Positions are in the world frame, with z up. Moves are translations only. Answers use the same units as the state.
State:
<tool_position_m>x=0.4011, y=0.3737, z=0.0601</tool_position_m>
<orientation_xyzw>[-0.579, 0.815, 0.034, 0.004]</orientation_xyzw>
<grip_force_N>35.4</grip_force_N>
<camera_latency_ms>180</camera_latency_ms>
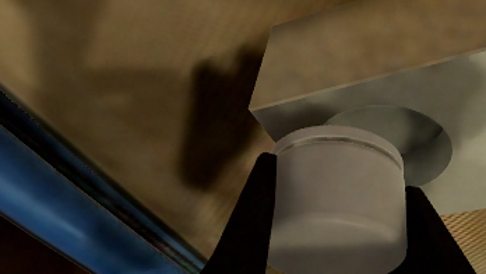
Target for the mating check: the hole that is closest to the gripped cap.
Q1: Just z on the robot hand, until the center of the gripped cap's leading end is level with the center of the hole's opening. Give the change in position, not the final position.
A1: x=0.0000, y=0.0000, z=-0.0106
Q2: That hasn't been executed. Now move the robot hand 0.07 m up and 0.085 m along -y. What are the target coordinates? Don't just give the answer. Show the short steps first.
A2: Now at x=0.4011, y=0.3737, z=0.0601
Move by x=0.0000, y=-0.0850, z=0.0700
x: 0.4011 + 0.0000 = 0.4011
y: 0.3737 - 0.0850 = 0.2887
z: 0.0601 + 0.0700 = 0.1301
Answer: x=0.4011, y=0.2887, z=0.1301
